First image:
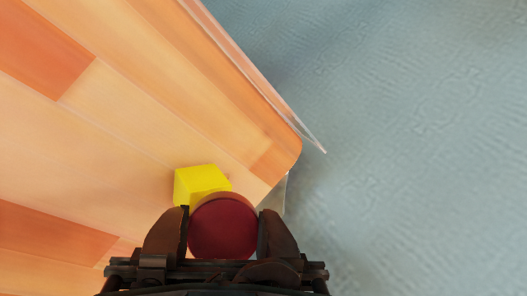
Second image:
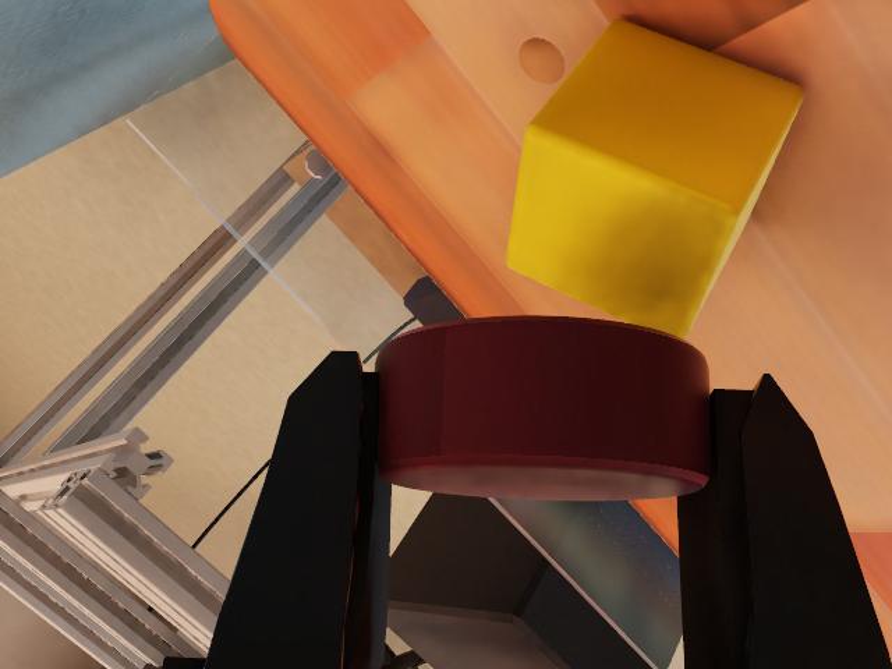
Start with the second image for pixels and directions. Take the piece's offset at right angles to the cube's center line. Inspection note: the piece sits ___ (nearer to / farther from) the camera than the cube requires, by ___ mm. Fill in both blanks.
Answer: Farther from, 2.5 mm

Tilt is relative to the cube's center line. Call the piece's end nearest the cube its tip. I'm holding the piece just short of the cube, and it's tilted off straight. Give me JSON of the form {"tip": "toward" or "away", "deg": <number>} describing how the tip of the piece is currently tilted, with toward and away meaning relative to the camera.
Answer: {"tip": "toward", "deg": 17}

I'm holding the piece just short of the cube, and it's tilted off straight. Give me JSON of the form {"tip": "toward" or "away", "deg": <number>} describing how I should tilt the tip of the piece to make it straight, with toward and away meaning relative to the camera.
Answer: {"tip": "away", "deg": 17}

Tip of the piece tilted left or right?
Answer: Left

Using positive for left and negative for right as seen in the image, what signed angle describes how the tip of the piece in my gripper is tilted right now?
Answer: 31°
